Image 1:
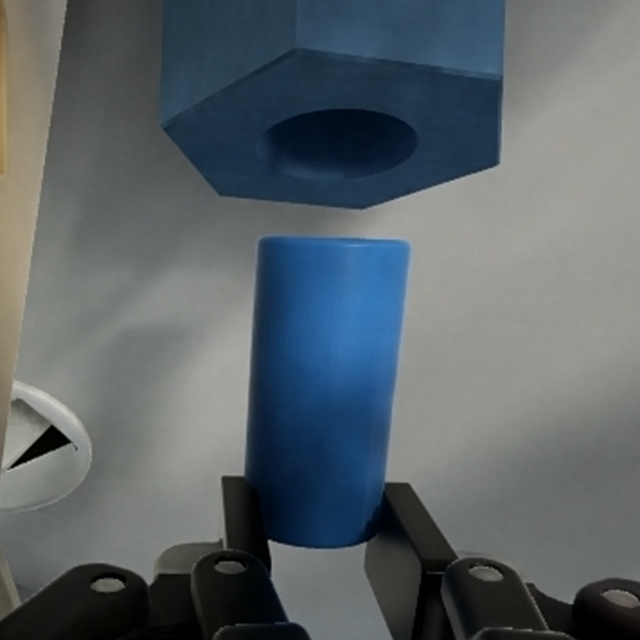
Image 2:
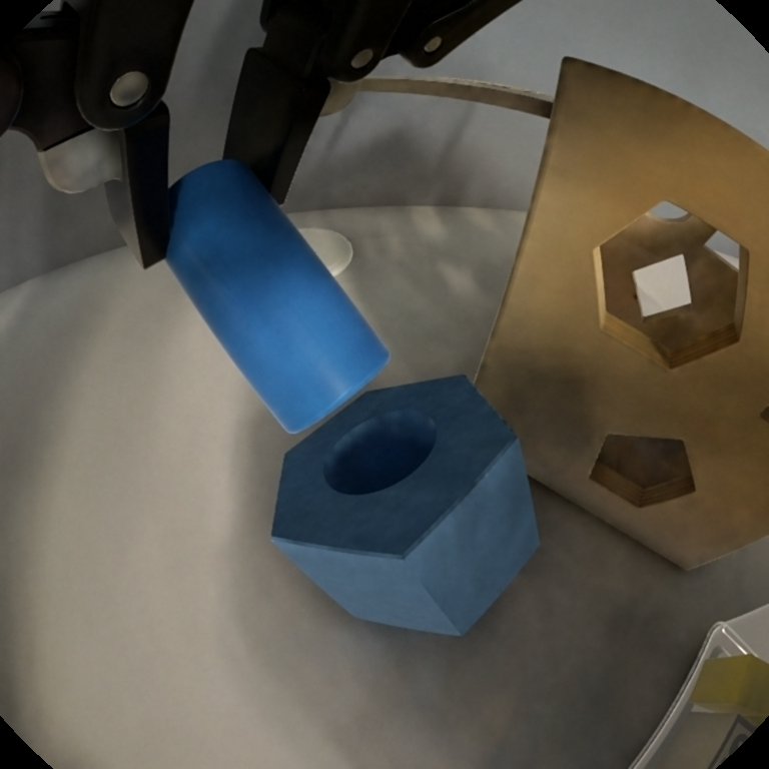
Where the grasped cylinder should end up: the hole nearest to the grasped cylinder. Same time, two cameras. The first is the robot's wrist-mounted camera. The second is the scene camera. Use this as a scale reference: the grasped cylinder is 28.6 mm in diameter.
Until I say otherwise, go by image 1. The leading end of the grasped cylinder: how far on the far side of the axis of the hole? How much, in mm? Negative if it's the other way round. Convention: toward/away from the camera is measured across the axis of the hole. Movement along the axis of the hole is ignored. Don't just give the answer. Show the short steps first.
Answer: Image 1: leading end at [333, 237], hole at [335, 148]
Image 2: leading end at [340, 394], hole at [378, 448]
Let g be the gap along the axis, d the offset away from image 1's camera, and s the offset to the right in image 1
s ≈ 0.1 mm
In image 1 it looks 15.4 mm out along the axis: 0.91 g + 0.41 d = 15.4
In image 2 it looks -1.5 mm across the axis (right is positive): -0.63 d - 0.77 s = -1.5
Solving: g = 15.9 mm, d = 2.3 mm
Answer: 2.3
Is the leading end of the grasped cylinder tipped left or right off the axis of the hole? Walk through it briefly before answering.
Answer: Leading end at [333, 237]
50 mm back along its center line: [312, 490]
If it were straight, that would be at [324, 503]
The difference has a component of 13.4 px left
At about 5.17 px/mm, that's 13.4 / 5.17 = 2.6 mm
Its back end leans asin(2.6 / 50) = 3° that way, so its leading end points right
Answer: Right
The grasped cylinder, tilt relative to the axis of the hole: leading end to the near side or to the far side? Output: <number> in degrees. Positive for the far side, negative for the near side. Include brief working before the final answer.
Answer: If it were straight, the grasped cylinder would be seen about 71° from end-on
It's seen about 90° from end-on
Its back end leans 90 - 71 = 19° to the far side, so its leading end points to the near side
Answer: -19
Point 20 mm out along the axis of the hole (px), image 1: [332, 255]
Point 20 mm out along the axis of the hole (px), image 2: [340, 378]
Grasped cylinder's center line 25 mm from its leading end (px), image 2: [272, 304]
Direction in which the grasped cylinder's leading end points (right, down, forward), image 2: [0.59, 0.79, 0.16]
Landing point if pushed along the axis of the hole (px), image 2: [370, 447]
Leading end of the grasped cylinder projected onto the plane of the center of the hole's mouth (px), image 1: [336, 153]
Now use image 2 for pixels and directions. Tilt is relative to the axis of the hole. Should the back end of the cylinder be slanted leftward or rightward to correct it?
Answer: It should be slanted rightward.
